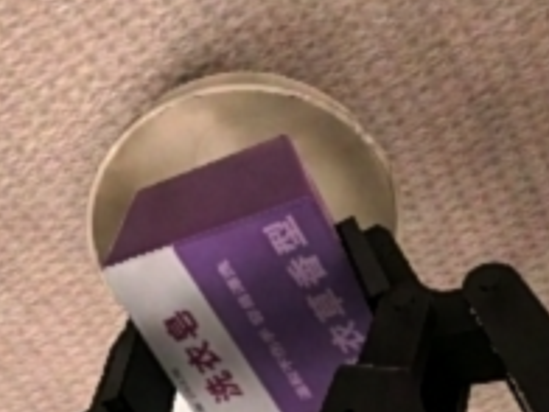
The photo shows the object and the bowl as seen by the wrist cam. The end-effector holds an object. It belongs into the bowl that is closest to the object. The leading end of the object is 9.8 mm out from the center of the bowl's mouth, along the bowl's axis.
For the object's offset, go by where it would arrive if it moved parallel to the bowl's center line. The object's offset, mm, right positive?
3.0 mm
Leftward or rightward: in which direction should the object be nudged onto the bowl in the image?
Leftward
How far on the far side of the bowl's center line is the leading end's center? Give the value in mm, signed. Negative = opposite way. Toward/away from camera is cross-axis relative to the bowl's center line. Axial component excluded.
-4.4
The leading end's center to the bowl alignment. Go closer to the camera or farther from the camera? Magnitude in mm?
4.4 mm farther
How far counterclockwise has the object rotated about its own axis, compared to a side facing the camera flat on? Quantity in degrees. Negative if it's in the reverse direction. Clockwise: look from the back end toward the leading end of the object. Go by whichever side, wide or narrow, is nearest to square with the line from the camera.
29
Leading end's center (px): (253, 239)
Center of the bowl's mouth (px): (245, 232)
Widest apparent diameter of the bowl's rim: 304 px
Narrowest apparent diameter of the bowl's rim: 263 px
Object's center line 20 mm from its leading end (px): (251, 277)
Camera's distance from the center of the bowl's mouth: 22.2 cm
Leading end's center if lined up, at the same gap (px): (244, 249)
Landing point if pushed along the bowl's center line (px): (253, 222)
